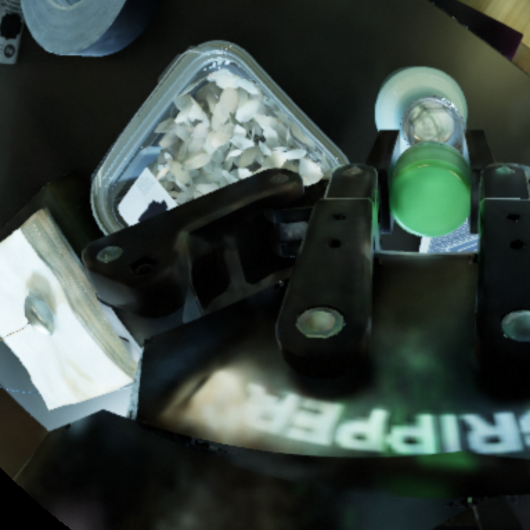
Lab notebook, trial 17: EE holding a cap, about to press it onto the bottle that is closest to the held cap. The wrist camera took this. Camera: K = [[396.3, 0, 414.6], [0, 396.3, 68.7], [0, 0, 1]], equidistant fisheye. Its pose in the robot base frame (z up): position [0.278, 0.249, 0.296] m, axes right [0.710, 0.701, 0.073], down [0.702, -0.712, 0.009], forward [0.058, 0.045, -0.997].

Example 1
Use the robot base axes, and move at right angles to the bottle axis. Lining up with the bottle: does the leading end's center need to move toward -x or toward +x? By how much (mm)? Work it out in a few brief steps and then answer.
Move to the right ≈ 3.4 mm, along [0.71, 0.70, 0.00]
Move toward the bottom of the picture ≈ -12.4 mm, along [0.70, -0.71, 0.00]
x: 3.4 × 0.71 + -12.4 × 0.7 = -6.3 mm
Final answer: -x, 6.3 mm
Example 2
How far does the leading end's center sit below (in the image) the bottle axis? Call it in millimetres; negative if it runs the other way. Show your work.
Leading end at [431, 177], bottle at [438, 136]
Gap along the axis ≈ 7.4 mm
Pushed straight on, it lands at [428, 171]
Its miss has a component of 34.8 px toward the bottom of the picture
Scale that way ≈ 2.8 px/mm
Offset = 34.8 / 2.8 = 12.4 mm
Final answer: 12.4
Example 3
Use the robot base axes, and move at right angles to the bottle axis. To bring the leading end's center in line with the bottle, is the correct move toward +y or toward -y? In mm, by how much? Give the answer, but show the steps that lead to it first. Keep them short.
Move to the right ≈ 3.4 mm, along [0.71, 0.70, 0.00]
Move toward the bottom of the picture ≈ -12.4 mm, along [0.70, -0.71, 0.00]
y: 3.4 × 0.7 + -12.4 × -0.71 = 11.2 mm
Final answer: +y, 11.2 mm
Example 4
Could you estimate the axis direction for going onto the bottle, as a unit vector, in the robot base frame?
[0.00, 0.00, -1.00]
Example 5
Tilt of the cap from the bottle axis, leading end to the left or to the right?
right
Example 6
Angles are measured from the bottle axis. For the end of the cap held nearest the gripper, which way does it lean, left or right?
left
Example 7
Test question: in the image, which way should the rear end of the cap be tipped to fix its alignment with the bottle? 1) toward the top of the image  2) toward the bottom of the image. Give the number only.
1
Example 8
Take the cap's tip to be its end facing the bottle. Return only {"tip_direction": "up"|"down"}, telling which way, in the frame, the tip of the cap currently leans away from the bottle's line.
{"tip_direction": "up"}
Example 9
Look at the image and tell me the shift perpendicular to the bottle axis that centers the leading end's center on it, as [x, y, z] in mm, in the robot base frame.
[-6.3, 11.2, 0.0]
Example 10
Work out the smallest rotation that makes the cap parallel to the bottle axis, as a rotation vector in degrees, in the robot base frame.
[-8, 2, 0]
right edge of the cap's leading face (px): [470, 177]
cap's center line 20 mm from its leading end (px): [430, 201]
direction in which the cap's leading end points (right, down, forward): [0.05, -0.08, 1.00]
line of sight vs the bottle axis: 13°
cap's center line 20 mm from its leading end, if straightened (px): [439, 196]
